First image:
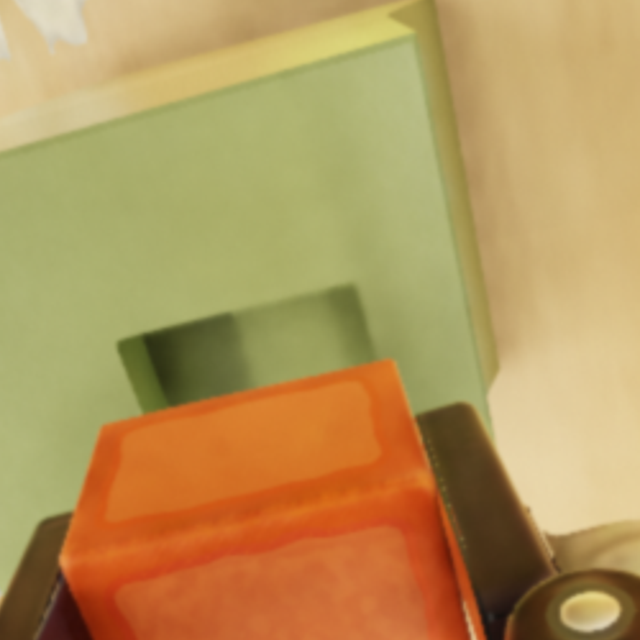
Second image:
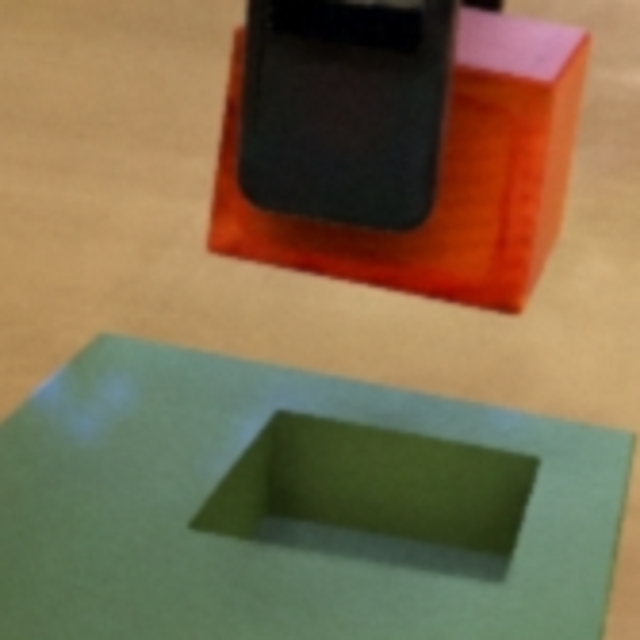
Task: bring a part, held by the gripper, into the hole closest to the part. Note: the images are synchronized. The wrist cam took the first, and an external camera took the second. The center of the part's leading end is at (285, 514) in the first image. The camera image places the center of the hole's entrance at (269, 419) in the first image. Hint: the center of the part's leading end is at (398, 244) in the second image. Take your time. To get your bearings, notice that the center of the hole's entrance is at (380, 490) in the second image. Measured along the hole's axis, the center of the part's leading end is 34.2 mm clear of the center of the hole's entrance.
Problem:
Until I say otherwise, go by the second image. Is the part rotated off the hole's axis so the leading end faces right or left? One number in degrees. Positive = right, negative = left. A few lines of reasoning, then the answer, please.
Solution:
Leading end at (398, 244)
10 mm back along its center line: (408, 170)
If it were straight, that would be at (408, 170)
The difference has a component of 0.5 px right
At about 8.1 px/mm, that's 0.5 / 8.1 = 0.1 mm
Its back end leans asin(0.1 / 10) = 1° that way, so its leading end points left
Final answer: -1
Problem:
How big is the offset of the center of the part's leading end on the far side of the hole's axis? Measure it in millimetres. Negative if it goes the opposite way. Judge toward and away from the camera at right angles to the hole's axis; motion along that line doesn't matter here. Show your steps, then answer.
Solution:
The second image: leading end at (398, 244), hole at (380, 490)
The first image: leading end at (285, 514), hole at (269, 419)
Let g be the gap along the axis, d the offset away from the second image's camera, and s the offset to the right in the second image
s ≈ -1.9 mm
In the second image it looks 31.9 mm out along the axis: 0.89 g + 0.46 d = 31.9
In the first image it looks 2.1 mm across the axis (right is positive): 0.9 d + 0.44 s = 2.1
Solving: g = 34.2 mm, d = 3.3 mm
Final answer: 3.3
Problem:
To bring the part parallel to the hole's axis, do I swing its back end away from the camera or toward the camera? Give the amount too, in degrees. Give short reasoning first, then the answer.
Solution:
If it were straight, the part would be seen about 71° from end-on
It's seen about 72° from end-on
Its back end leans 72 - 71 = 1° away from the camera, so its leading end points toward the camera
Final answer: 1° toward
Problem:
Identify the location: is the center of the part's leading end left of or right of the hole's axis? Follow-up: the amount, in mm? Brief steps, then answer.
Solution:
Leading end at (398, 244), hole at (380, 490)
Gap along the axis ≈ 34.2 mm
Pushed straight in, it lands at (367, 477)
Its miss has a component of 14.1 px left
Scale that way ≈ 7.54 px/mm
Offset = 14.1 / 7.54 = 1.9 mm
Final answer: 1.9 mm left
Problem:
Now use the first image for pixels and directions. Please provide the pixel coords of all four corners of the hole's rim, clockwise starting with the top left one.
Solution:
(113, 341), (356, 276), (410, 490), (195, 544)
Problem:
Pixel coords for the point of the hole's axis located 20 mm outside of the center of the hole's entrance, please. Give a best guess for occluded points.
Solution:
(269, 480)
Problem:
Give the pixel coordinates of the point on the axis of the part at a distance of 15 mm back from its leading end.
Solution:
(288, 583)
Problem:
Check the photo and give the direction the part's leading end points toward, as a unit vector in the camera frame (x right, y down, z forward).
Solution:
[-0.07, -0.48, 0.87]
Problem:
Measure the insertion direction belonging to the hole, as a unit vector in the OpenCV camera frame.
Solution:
[-0.06, -0.48, 0.87]
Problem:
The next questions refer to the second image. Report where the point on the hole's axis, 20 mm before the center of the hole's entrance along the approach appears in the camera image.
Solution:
(398, 355)
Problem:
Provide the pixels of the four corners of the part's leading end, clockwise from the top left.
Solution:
(204, 254), (292, 179), (560, 235), (521, 319)
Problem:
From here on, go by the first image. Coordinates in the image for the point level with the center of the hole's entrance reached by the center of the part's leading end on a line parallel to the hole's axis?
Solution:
(282, 402)
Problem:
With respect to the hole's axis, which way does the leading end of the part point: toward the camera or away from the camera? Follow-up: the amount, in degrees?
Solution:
0°
